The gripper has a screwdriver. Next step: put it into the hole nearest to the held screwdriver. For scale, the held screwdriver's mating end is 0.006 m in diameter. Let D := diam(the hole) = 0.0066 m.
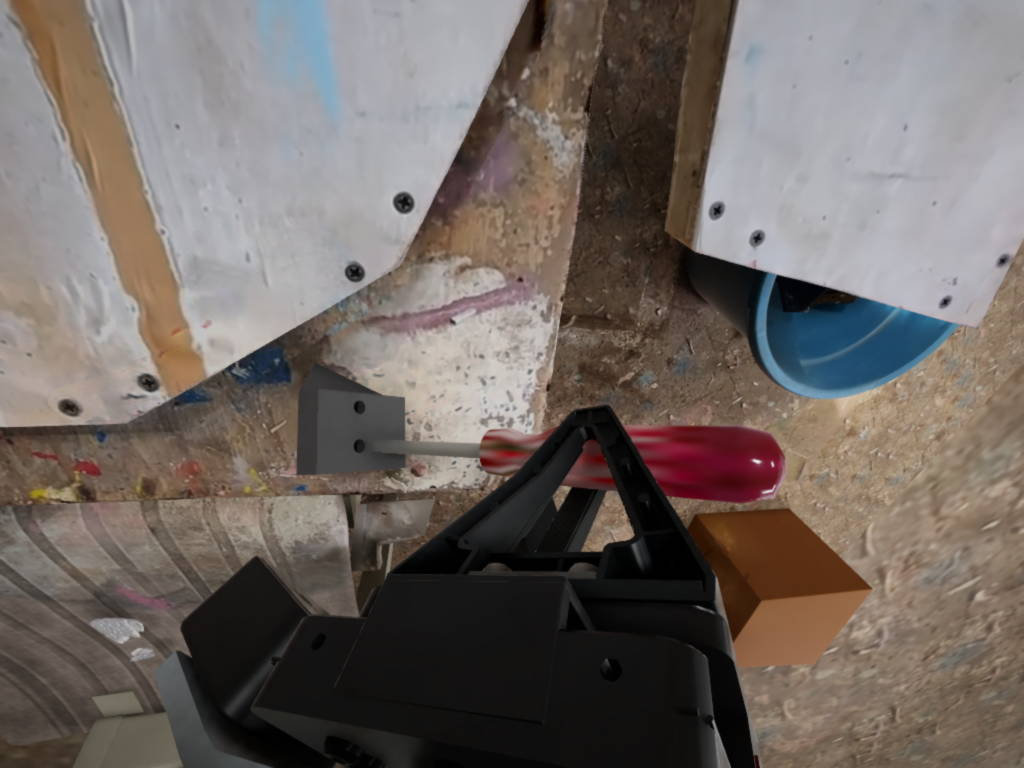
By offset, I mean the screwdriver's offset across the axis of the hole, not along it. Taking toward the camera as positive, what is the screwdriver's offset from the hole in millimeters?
-3.9 mm
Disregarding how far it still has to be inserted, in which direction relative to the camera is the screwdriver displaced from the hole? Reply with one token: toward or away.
away
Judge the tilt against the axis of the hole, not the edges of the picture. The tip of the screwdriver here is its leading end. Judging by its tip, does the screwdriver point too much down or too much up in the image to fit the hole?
up
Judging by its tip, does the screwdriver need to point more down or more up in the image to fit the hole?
down
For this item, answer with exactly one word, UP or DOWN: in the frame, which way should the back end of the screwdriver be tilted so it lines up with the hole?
UP
